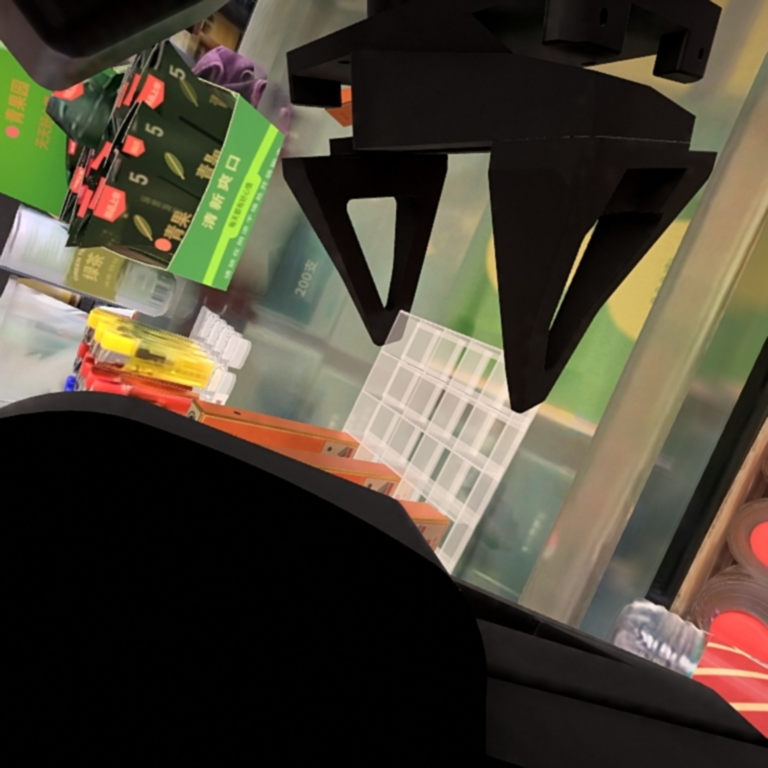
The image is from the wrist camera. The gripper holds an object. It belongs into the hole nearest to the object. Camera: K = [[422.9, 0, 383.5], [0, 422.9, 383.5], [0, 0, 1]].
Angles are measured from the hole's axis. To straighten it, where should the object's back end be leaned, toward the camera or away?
It should be leaned away from the camera.
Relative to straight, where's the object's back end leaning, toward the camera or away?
It's leaning toward the camera.
